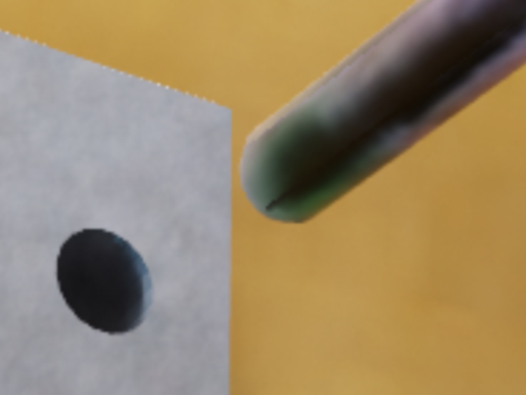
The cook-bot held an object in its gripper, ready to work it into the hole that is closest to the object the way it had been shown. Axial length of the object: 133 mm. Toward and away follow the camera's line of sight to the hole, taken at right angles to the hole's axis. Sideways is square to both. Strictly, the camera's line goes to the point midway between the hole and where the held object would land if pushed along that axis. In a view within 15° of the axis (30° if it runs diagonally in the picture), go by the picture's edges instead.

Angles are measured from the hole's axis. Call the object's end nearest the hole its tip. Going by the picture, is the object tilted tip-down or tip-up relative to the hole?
tip-up
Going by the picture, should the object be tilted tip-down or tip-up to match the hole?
tip-down
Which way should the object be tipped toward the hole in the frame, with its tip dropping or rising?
dropping
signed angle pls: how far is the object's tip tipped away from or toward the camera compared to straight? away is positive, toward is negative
-4.3°
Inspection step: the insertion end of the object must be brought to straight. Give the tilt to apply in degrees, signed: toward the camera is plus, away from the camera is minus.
-4.3°
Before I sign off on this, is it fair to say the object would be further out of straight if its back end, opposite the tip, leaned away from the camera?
Yes
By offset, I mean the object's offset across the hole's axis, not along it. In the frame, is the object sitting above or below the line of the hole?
Below
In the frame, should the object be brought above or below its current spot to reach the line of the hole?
Above
